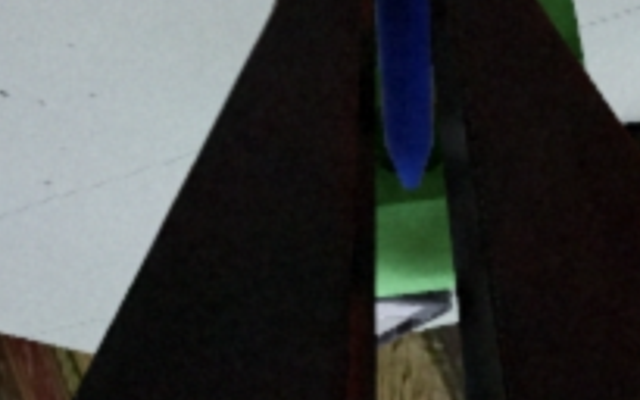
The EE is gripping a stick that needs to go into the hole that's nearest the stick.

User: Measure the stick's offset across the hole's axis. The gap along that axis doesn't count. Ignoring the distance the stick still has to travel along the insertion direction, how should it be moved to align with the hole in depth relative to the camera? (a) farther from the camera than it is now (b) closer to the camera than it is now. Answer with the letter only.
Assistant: a
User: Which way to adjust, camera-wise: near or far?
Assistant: Far.
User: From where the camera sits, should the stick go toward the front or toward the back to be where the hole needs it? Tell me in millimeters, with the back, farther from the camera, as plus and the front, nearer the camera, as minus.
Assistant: +8.4 mm
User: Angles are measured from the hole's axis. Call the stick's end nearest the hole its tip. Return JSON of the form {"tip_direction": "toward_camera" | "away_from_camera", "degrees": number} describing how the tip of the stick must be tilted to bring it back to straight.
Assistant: {"tip_direction": "away_from_camera", "degrees": 8}
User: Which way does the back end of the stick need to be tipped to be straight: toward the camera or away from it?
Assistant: The back end needs to be tipped toward the camera.
